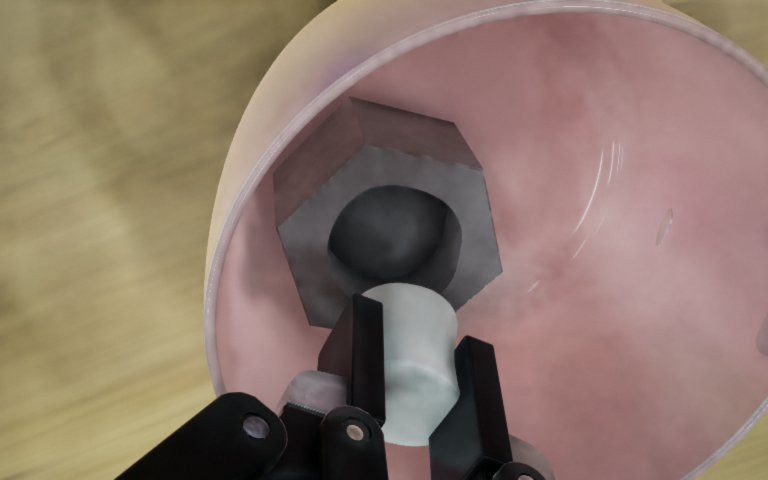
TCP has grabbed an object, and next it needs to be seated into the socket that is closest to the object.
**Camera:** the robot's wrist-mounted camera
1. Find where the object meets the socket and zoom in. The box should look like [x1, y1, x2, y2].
[170, 50, 600, 480]
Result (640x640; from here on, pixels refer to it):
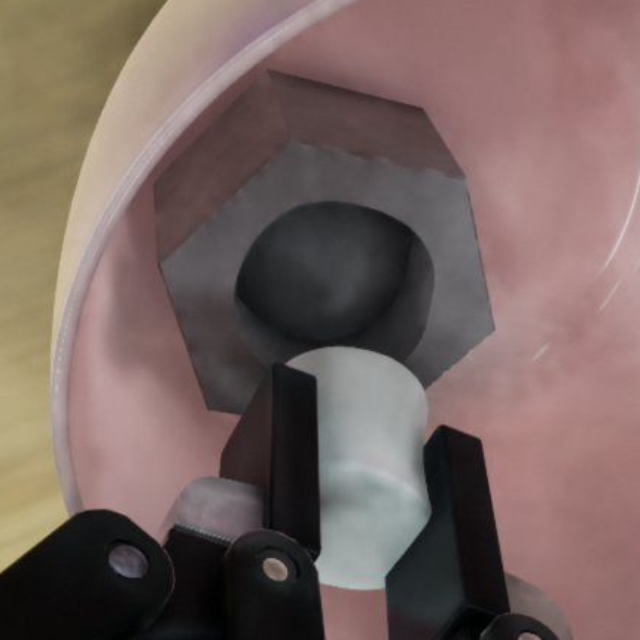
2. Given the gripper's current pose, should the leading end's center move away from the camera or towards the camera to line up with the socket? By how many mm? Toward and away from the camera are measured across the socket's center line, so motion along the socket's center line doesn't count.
towards, 16 mm
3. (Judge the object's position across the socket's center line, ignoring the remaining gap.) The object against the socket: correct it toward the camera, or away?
toward the camera
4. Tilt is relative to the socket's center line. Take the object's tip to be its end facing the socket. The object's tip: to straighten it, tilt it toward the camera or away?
Away, by 7.7°.
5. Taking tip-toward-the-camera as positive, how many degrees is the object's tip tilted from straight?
7.7 degrees
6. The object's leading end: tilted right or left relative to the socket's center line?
right
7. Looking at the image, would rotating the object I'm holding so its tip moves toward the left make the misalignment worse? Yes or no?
No
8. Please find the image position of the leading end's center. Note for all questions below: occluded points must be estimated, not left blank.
(341, 403)
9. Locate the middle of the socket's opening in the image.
(332, 299)
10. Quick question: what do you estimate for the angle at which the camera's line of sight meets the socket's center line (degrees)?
30.0°
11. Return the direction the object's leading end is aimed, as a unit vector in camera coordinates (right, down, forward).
[0.03, -0.62, 0.78]
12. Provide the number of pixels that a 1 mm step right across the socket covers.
6.0
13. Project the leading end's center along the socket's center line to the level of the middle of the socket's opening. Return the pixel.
(336, 383)
